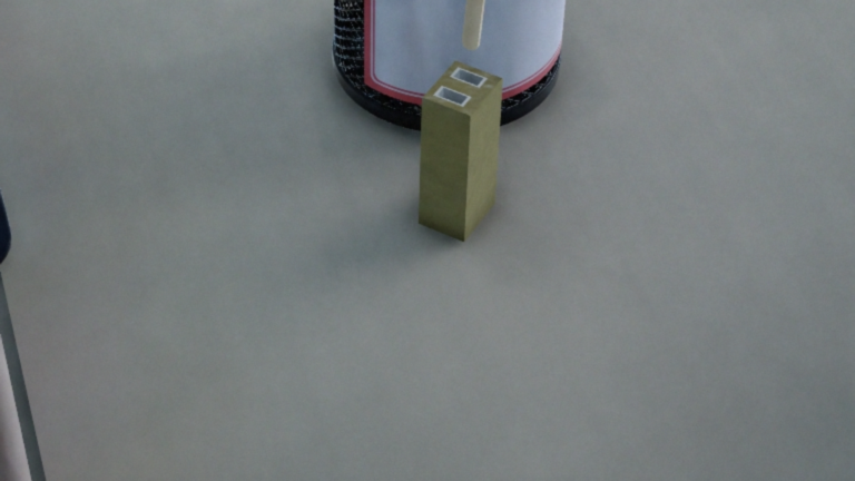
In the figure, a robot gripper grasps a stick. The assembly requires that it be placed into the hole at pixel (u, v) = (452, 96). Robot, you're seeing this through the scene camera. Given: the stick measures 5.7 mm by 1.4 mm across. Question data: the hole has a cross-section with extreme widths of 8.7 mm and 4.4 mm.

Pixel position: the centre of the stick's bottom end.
[469, 49]
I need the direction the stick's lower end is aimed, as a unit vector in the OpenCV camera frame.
[-0.09, 0.79, 0.61]
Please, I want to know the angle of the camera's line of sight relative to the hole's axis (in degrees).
50°
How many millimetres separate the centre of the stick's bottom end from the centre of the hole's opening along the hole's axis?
8.6 mm
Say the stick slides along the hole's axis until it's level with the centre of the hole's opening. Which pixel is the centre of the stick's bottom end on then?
[468, 70]
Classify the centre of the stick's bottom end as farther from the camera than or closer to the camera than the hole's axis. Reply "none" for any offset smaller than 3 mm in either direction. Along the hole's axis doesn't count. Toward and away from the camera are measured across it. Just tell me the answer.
Farther
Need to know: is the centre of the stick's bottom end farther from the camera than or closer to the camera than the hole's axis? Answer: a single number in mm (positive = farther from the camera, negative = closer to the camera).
13.0
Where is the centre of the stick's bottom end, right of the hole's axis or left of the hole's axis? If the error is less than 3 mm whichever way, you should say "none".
Right
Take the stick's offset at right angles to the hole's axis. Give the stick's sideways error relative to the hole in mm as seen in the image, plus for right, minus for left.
+4.9 mm
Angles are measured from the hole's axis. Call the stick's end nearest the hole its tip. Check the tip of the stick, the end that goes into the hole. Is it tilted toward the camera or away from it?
Toward the camera
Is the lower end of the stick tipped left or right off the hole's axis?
Left
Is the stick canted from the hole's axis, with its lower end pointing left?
Yes
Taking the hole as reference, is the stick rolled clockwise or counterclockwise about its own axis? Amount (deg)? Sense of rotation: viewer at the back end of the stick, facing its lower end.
0°
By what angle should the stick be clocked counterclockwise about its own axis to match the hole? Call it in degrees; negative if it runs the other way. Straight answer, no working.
0
